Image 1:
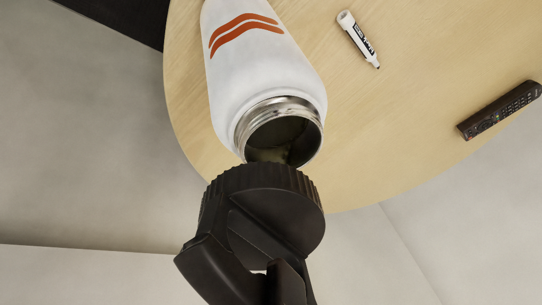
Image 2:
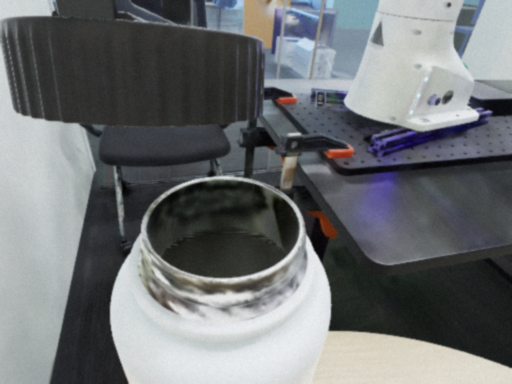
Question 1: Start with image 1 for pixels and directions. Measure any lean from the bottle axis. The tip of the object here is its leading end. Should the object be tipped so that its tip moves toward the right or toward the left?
Its tip should move toward the left.
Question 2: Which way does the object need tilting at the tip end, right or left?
Left
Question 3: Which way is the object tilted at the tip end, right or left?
Right
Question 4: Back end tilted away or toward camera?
toward
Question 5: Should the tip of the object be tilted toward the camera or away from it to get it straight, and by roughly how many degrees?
Toward the camera, 12°
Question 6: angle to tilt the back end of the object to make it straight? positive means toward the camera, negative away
-12°
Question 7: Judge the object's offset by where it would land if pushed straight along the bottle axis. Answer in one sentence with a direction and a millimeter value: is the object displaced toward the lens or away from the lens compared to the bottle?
It is displaced 3.8 mm away from the lens.
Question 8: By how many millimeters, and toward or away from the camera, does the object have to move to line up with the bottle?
3.8 mm toward the camera.
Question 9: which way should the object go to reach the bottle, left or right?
right
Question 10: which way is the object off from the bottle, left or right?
left
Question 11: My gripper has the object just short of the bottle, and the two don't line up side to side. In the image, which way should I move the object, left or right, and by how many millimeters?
Right, 24.4 mm
